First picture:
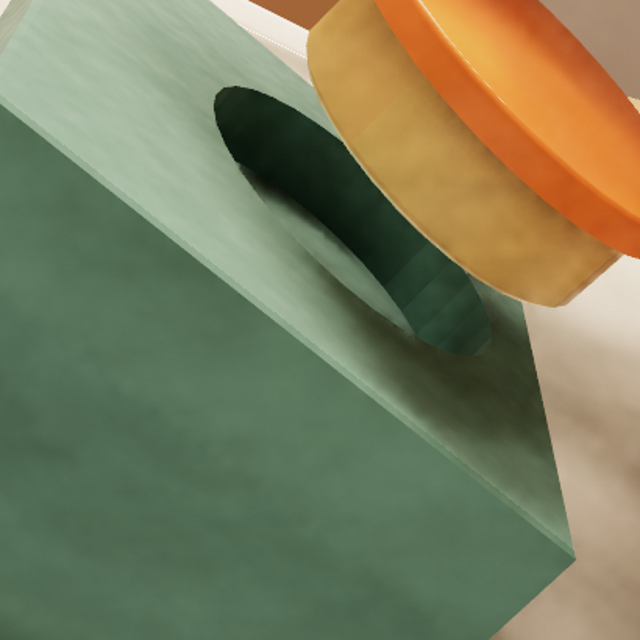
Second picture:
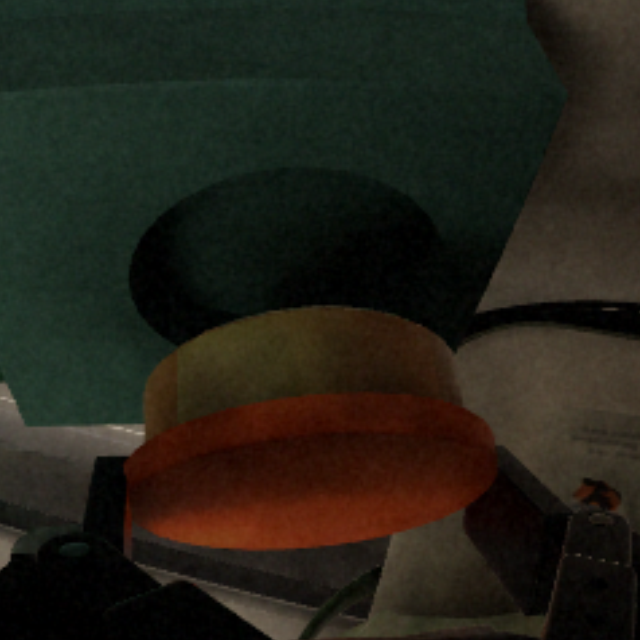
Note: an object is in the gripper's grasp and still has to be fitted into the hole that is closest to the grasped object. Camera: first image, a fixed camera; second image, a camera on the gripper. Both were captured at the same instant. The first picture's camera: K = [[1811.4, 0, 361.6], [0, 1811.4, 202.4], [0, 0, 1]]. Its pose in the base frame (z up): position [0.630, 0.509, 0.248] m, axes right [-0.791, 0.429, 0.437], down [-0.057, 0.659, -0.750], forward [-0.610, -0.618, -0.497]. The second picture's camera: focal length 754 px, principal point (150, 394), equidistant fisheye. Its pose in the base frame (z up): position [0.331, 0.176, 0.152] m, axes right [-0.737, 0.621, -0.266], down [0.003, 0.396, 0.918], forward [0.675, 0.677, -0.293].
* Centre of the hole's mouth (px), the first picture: (356, 217)
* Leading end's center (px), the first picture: (437, 167)
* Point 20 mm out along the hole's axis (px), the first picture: (427, 144)
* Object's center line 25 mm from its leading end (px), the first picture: (535, 76)
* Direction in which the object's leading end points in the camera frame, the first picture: [-0.68, 0.65, 0.34]
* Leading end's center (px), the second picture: (300, 384)
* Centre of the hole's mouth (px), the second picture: (288, 283)
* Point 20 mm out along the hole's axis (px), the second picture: (296, 359)
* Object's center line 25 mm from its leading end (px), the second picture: (311, 493)
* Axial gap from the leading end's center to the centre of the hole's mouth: 20.2 mm
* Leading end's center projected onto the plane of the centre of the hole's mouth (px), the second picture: (292, 309)
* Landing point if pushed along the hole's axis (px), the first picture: (363, 243)
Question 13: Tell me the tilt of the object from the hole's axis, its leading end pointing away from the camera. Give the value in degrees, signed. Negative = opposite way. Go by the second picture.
-4.6
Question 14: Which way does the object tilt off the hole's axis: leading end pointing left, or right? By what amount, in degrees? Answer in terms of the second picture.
Left, 0.7 degrees
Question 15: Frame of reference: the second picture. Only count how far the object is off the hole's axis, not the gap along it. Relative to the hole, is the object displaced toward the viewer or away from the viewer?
Away from the viewer
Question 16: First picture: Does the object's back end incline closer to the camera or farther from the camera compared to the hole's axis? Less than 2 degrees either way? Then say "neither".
Closer
